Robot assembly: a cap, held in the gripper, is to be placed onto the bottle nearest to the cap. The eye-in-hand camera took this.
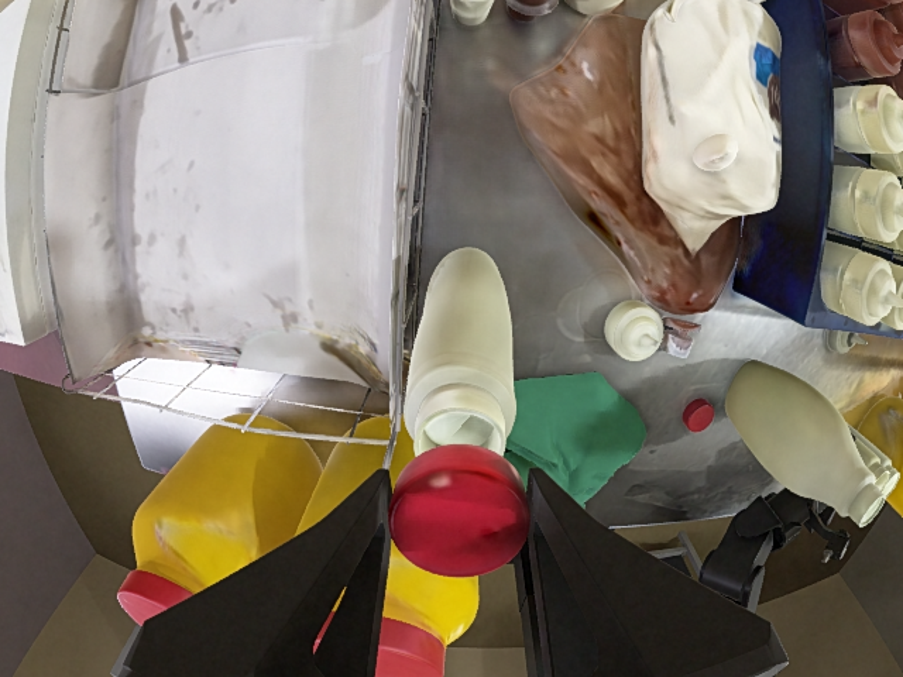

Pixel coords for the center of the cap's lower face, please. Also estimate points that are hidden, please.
[459, 501]

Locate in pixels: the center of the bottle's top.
[459, 447]

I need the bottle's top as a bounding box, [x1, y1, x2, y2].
[413, 408, 505, 482]

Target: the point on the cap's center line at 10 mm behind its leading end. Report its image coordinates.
[459, 521]

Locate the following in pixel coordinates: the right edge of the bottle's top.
[506, 447]

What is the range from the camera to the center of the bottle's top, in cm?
14.3 cm

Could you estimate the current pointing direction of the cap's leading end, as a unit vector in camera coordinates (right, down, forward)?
[0.03, -0.18, 0.98]

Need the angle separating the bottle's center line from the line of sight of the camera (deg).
36.4

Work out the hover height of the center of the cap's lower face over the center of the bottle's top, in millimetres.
30

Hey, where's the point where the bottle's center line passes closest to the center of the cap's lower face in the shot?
[459, 507]

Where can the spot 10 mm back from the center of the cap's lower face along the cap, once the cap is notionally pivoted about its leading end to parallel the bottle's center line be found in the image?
[459, 526]

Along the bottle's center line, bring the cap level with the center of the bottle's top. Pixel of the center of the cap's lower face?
[459, 442]

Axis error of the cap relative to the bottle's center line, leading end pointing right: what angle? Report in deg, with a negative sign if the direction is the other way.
0.3

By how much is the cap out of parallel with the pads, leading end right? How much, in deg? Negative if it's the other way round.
0.1

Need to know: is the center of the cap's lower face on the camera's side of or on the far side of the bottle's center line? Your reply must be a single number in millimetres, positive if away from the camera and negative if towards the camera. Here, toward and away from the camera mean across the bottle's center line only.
-2

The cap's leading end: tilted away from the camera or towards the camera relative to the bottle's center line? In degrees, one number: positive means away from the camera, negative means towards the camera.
10.3

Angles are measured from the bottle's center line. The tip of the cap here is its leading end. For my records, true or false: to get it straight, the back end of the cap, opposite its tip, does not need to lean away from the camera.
False

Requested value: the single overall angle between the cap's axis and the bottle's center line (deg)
10.3
